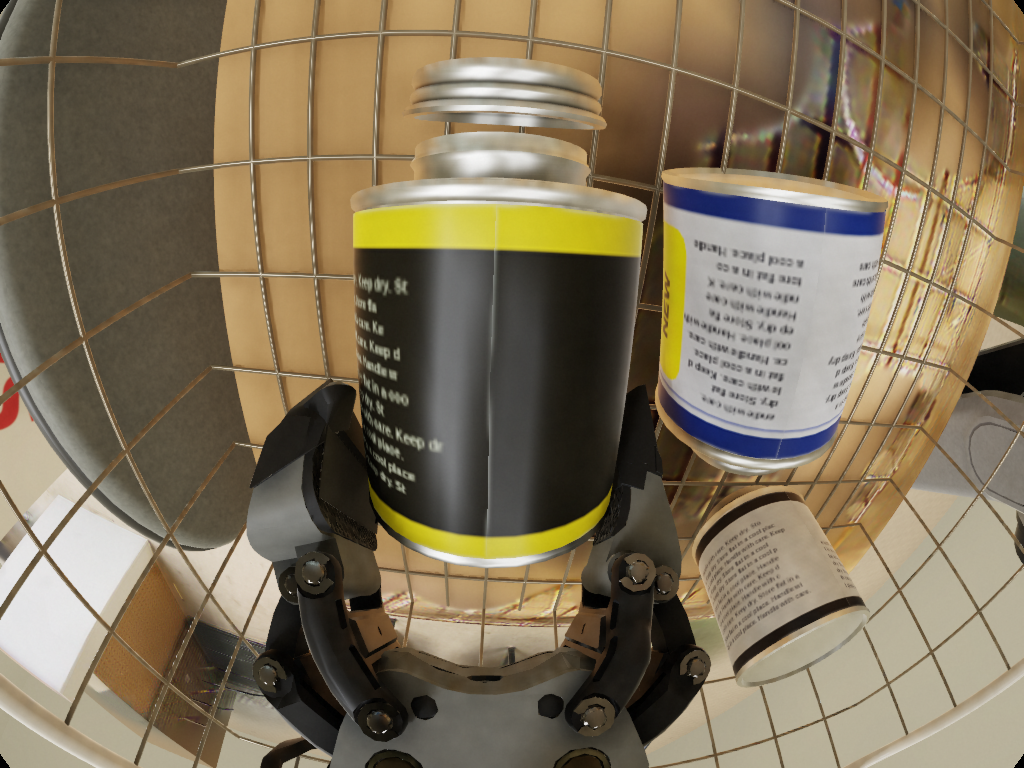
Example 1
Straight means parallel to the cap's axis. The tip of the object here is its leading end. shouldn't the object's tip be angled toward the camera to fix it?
yes
